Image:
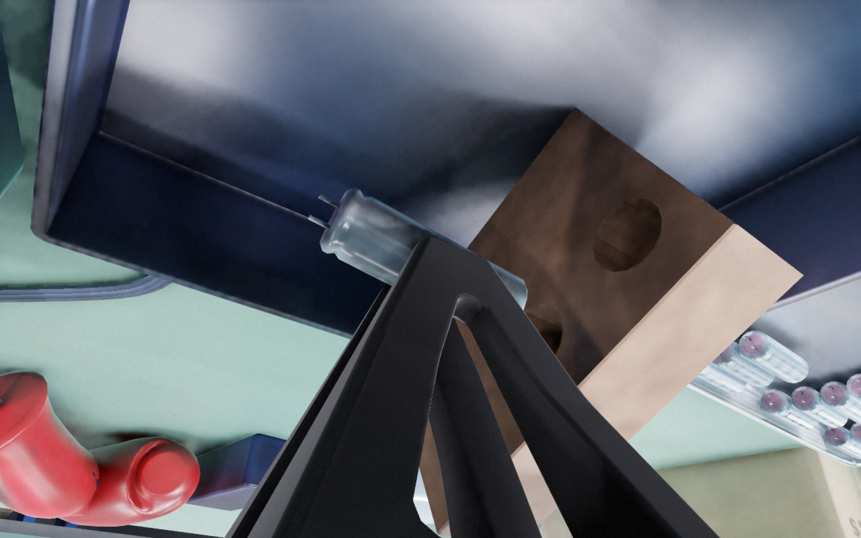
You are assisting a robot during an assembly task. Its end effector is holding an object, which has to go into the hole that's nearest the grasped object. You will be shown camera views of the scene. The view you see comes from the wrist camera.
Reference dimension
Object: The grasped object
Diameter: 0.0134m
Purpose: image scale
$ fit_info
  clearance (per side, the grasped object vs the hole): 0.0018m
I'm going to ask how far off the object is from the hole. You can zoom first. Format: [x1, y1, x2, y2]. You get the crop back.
[230, 28, 740, 538]
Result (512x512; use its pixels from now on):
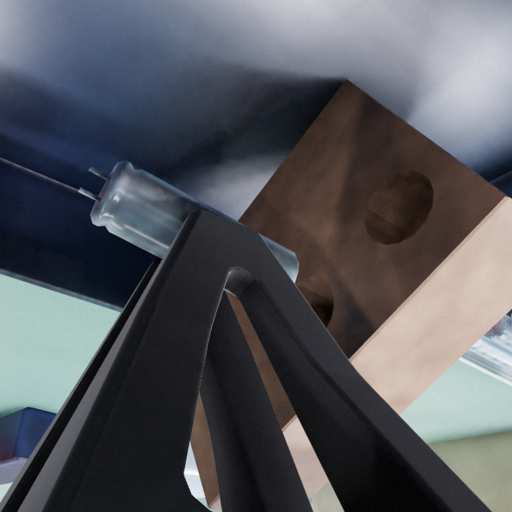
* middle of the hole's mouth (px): x=305, y=311
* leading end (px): x=280, y=282
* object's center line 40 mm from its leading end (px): x=107, y=190
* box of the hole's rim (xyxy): [279, 276, 333, 347]
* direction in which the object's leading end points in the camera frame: [0.85, 0.45, 0.26]
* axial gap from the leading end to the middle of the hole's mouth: 16.6 mm
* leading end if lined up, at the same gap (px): x=252, y=288
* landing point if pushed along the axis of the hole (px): x=335, y=307
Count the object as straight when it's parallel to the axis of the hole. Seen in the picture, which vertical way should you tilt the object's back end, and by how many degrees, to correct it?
Down, 3°
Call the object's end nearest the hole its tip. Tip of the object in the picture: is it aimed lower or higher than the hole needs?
lower
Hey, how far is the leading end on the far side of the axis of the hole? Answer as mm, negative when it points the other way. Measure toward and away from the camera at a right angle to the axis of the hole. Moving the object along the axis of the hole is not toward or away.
-8.4
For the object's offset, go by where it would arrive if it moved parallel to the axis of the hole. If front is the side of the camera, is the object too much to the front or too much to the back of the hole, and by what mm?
Too much to the front, 8.4 mm.
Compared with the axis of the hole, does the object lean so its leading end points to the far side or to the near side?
near side
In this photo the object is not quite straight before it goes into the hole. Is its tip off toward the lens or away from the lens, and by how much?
Toward the lens, 14°
